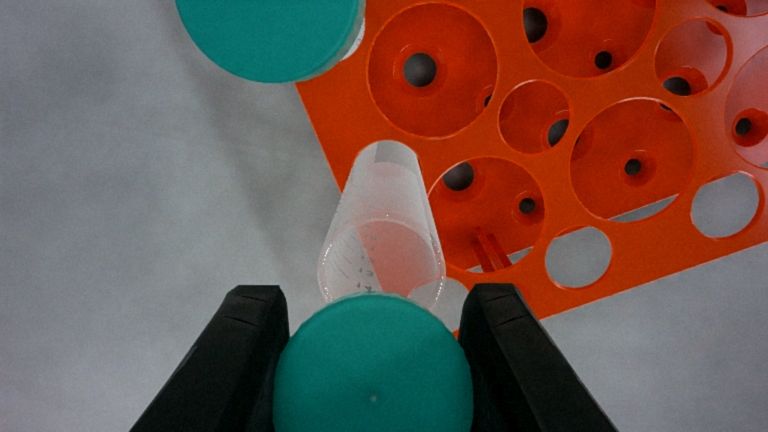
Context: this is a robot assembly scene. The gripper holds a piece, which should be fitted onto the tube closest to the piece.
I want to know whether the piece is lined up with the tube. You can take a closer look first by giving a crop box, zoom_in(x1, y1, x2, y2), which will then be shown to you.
zoom_in(150, 32, 550, 432)
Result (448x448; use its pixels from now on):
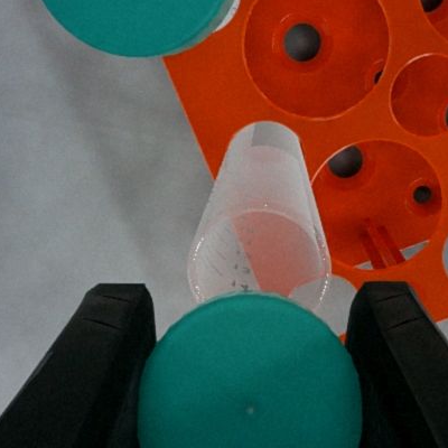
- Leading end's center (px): (250, 390)
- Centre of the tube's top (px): (259, 271)
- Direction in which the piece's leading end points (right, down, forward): [-0.01, 0.12, 0.99]
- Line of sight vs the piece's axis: 10°
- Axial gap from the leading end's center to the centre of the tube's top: 7.6 mm
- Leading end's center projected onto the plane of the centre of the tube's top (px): (252, 354)

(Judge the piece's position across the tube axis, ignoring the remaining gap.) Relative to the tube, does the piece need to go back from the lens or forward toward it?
Forward toward the lens, 10.6 mm.

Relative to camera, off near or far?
Far

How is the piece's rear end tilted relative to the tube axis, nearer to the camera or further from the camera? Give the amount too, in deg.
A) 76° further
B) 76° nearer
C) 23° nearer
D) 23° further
C

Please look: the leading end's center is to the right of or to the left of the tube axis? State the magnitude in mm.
Left, 0.4 mm
